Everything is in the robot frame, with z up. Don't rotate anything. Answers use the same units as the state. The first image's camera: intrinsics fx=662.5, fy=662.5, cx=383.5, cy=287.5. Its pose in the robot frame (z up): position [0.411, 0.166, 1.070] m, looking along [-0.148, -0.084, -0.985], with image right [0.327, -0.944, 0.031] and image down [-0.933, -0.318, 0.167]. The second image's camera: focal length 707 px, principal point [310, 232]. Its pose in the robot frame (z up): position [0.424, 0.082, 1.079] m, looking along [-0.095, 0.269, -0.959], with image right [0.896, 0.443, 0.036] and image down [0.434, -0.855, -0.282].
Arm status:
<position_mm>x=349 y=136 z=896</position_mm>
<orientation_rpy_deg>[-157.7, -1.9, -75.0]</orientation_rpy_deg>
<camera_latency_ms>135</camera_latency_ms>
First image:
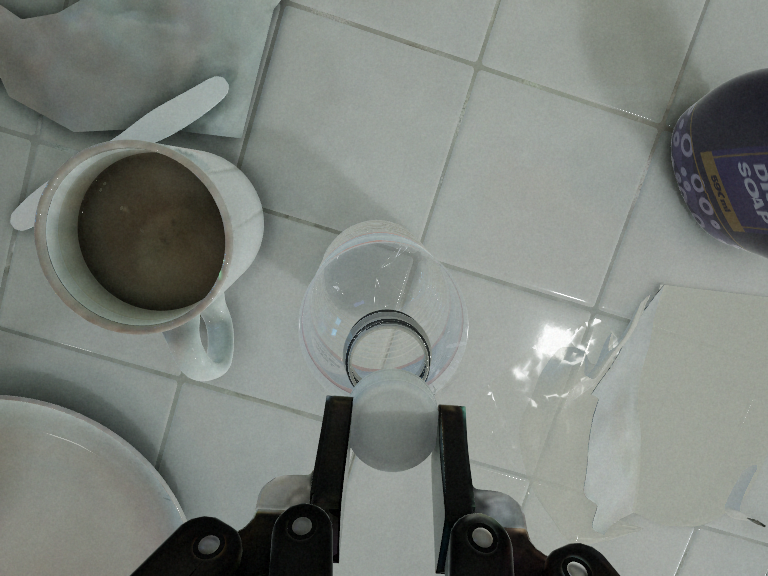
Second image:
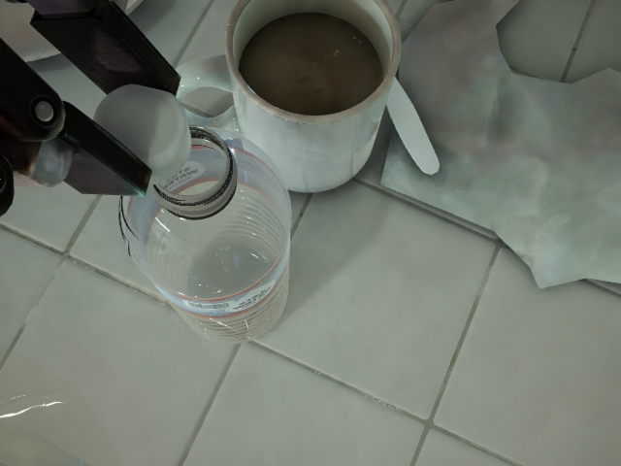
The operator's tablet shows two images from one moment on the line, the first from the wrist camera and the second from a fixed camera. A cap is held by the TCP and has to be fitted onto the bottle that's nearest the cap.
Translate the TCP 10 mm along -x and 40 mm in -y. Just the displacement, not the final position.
x=-10 y=-40 z=0

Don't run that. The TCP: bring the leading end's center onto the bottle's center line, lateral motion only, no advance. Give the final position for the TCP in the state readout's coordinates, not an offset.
x=359 y=140 z=896
